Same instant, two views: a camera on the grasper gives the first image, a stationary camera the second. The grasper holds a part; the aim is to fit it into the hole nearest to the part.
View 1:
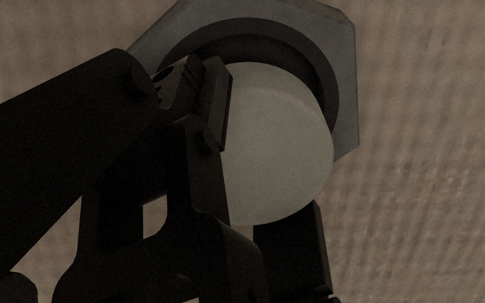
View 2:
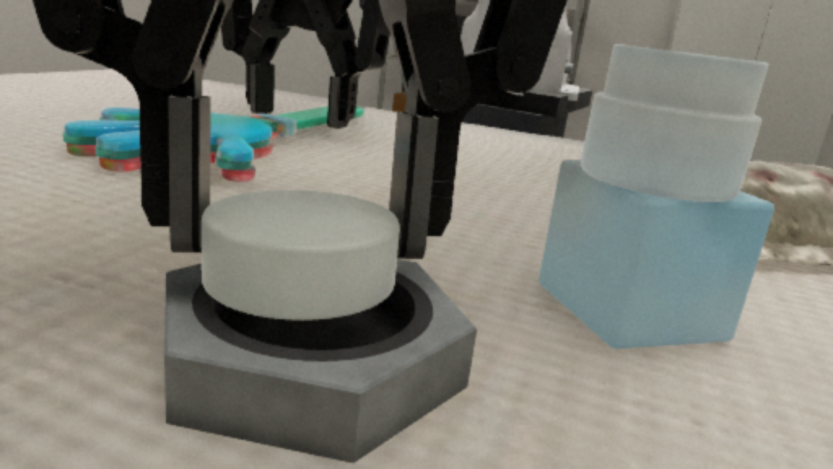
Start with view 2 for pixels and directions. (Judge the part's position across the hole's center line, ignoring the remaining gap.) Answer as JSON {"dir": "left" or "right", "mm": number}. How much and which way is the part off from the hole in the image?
{"dir": "left", "mm": 4.5}

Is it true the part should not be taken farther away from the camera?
Yes

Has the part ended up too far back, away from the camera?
Yes
